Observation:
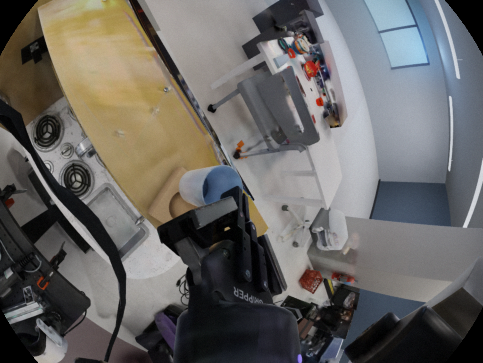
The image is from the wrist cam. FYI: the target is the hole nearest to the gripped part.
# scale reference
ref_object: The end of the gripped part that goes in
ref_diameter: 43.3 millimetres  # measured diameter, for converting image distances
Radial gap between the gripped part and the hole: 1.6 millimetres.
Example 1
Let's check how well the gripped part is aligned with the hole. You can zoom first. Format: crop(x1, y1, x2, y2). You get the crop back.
crop(140, 130, 280, 270)
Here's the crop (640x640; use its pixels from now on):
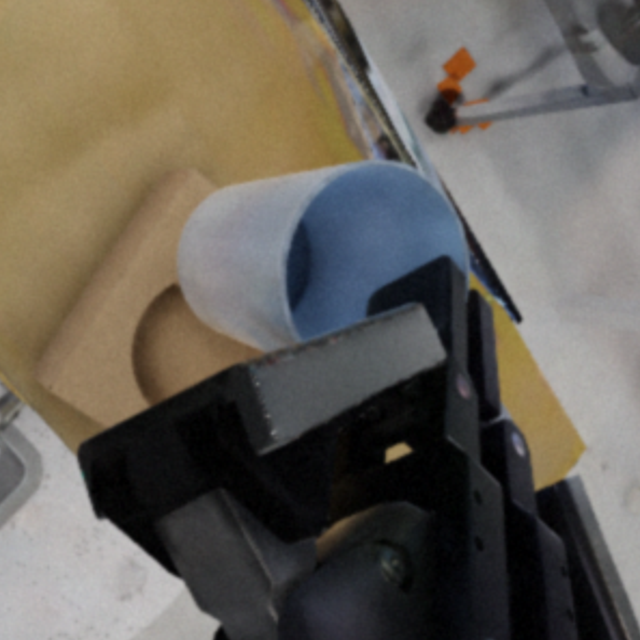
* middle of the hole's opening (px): (203, 352)
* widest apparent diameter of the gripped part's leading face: 153 px
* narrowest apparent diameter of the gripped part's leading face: 135 px
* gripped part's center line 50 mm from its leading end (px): (344, 271)
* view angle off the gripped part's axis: 26°
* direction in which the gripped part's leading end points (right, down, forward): [-0.65, -0.02, 0.76]
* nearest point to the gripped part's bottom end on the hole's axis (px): (243, 367)
